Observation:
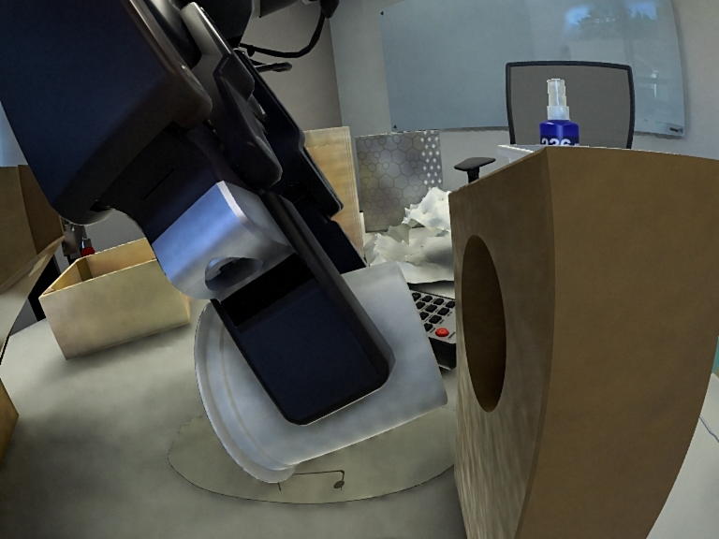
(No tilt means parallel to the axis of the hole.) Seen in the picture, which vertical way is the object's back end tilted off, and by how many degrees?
Down, 16°

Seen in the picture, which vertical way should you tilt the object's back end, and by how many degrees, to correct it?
Up, 16°
